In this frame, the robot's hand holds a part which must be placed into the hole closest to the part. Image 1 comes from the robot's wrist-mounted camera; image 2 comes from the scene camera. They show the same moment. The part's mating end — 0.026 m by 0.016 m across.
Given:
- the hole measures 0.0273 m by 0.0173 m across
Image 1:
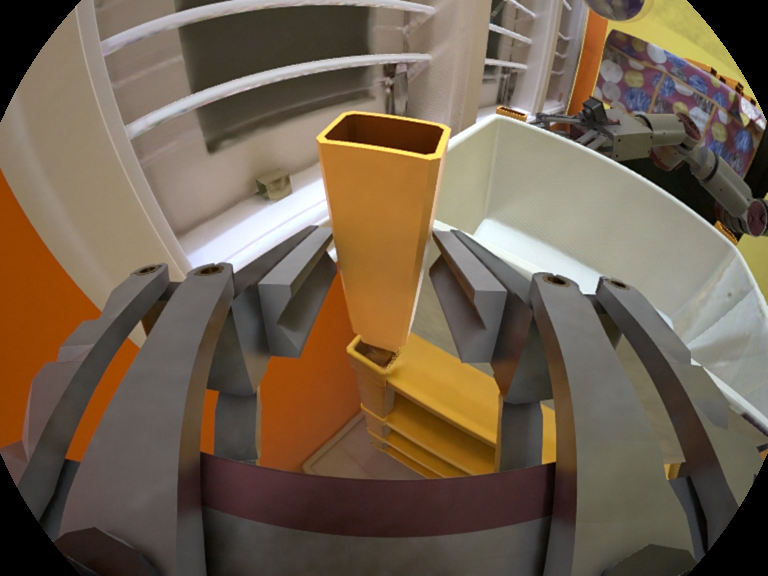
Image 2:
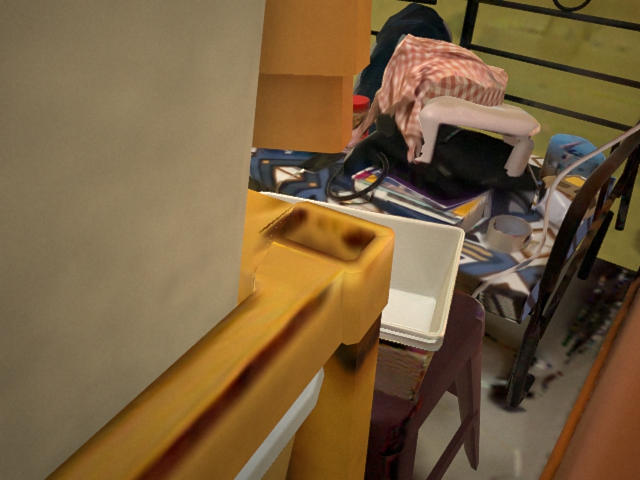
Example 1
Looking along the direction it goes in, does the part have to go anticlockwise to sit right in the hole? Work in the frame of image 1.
No
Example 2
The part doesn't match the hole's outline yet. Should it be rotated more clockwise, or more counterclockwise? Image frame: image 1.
It should be rotated more clockwise.
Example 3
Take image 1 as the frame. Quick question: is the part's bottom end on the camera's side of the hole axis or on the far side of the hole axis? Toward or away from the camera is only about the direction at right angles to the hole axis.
Camera's side
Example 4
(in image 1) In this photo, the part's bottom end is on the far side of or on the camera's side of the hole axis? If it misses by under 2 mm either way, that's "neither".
Camera's side
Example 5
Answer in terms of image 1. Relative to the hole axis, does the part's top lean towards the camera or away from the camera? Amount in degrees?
Towards, 7°
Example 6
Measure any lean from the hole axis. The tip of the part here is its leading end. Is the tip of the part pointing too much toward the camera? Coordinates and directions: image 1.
No
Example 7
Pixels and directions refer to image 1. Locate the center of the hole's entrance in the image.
[373, 350]
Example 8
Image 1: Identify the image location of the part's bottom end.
[382, 336]
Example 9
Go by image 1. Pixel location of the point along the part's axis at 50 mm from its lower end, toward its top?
[383, 299]
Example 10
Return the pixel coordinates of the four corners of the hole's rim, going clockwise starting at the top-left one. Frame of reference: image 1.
[365, 333], [394, 351], [381, 368], [352, 349]
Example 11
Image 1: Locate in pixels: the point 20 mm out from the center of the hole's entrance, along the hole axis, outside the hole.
[372, 337]
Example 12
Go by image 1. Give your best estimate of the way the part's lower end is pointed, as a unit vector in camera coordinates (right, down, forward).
[-0.01, 0.53, 0.85]
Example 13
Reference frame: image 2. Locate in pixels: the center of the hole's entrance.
[326, 233]
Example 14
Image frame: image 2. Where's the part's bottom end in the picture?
[301, 141]
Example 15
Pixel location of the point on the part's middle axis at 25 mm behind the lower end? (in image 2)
[298, 44]
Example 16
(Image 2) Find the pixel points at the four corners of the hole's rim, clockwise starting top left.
[273, 233], [304, 208], [379, 233], [352, 263]
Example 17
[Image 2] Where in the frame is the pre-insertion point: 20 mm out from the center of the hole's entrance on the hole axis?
[327, 174]
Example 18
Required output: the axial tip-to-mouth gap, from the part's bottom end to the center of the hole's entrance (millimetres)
28.3 mm
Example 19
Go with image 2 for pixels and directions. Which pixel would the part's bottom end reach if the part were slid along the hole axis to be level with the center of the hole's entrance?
[303, 226]
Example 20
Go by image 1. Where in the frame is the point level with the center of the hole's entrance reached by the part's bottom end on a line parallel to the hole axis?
[382, 355]
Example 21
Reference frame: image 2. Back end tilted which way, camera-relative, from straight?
Away from the camera.
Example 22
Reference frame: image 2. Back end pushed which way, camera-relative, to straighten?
Toward the camera.
